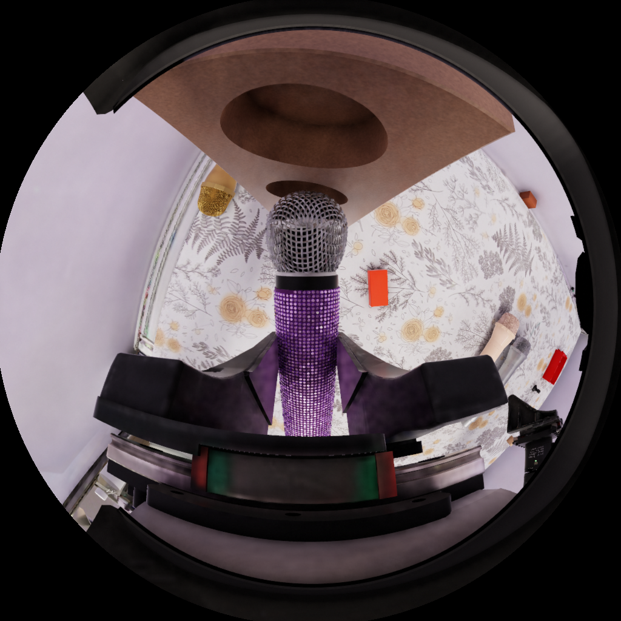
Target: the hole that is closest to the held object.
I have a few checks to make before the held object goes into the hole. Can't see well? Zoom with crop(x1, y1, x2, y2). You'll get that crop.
crop(130, 160, 480, 510)
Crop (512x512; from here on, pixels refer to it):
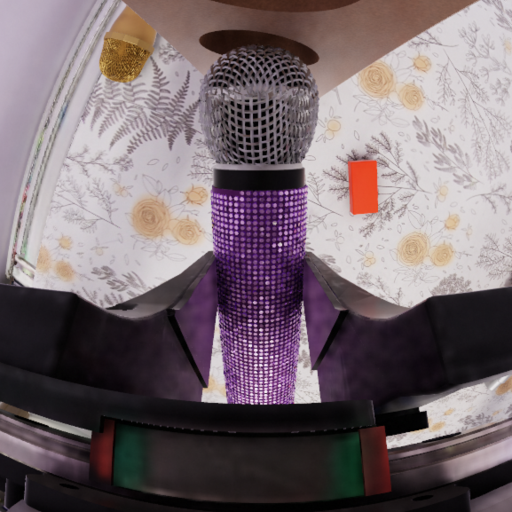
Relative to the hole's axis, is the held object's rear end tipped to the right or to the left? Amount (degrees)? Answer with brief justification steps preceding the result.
Leading end at [258, 47]
50 mm back along its center line: [258, 160]
If it were straight, that would be at [240, 158]
The difference has a component of 18.6 px to the right
At about 2.32 px/mm, that's 18.6 / 2.32 = 8.0 mm
Its rear end leans asin(8.0 / 50) = 9° that way, so its leading end points to the left
Answer: right, 9 deg
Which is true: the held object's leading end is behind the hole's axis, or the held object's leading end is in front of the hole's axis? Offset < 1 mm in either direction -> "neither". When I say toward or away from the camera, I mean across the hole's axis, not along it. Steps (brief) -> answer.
Leading end at [258, 47], hole at [258, 50]
Gap along the axis ≈ 0.7 mm
Pushed straight in, it lands at [259, 45]
Its miss has a component of 4.5 px toward the viewer
Scale that way ≈ 0.58 px/mm
Offset = 4.5 / 0.58 = 7.8 mm
Answer: in front
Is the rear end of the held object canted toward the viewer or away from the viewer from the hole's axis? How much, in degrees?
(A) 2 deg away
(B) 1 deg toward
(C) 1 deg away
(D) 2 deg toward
D
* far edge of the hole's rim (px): [256, 62]
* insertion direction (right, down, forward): [0.16, -0.95, -0.26]
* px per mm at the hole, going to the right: 2.2
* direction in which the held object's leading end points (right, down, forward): [0.00, -0.97, -0.23]
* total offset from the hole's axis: 7.8 mm
